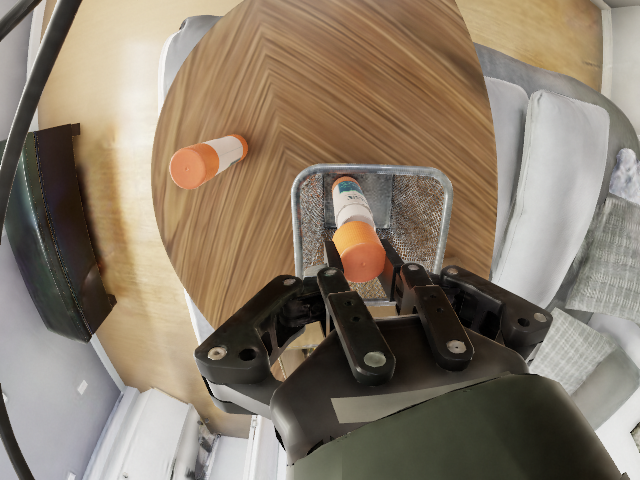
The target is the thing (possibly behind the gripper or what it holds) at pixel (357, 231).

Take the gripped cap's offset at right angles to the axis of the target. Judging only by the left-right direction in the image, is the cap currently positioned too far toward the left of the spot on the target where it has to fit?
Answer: Yes

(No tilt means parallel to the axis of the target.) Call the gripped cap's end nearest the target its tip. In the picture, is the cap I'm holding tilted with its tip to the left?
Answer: Yes

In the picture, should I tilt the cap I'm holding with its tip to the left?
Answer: No

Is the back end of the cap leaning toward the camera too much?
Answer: No

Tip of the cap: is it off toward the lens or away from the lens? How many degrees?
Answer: Toward the lens, 6°
